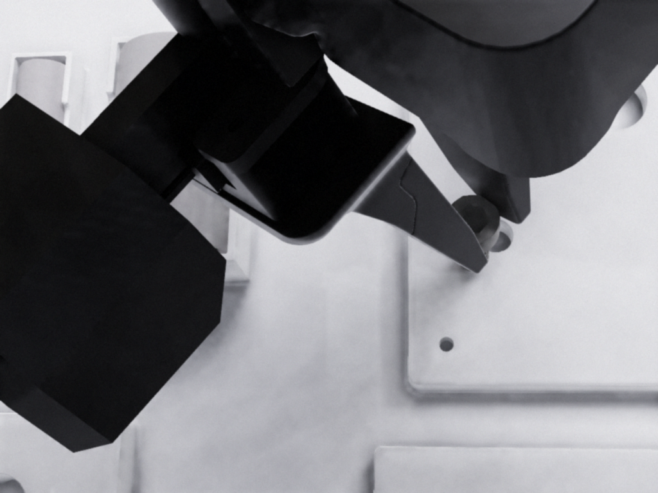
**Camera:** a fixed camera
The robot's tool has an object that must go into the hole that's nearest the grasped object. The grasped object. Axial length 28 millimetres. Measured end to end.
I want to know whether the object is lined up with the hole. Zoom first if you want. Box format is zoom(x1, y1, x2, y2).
zoom(420, 180, 560, 320)
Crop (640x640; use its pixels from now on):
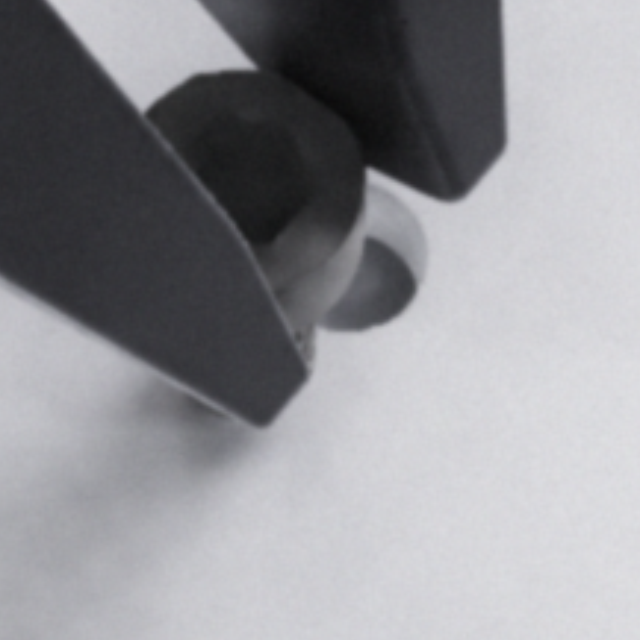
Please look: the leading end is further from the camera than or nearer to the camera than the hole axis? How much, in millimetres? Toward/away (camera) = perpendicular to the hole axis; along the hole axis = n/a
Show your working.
Leading end at (242, 354), hole at (346, 256)
Gap along the axis ≈ 2.3 mm
Pushed straight in, it lands at (242, 365)
Its miss has a component of 114.6 px nearer to the camera
Scale that way ≈ 16.66 px/mm
Offset = 114.6 / 16.66 = 6.9 mm
Final answer: nearer, 6.9 mm
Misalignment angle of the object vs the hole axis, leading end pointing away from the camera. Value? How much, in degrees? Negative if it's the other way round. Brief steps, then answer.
Leading end at (242, 354)
20 mm back along its center line: (241, 235)
If it were straight, that would be at (245, 246)
The difference has a component of 11.7 px further from the camera
At about 17.95 px/mm, that's 11.7 / 17.95 = 0.7 mm
Its upper end leans asin(0.7 / 20) = 2° that way, so its leading end points nearer to the camera
Final answer: -2
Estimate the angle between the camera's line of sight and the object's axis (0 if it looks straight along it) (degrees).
18°
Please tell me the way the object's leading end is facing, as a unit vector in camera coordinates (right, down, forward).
[0.13, 0.33, 0.94]
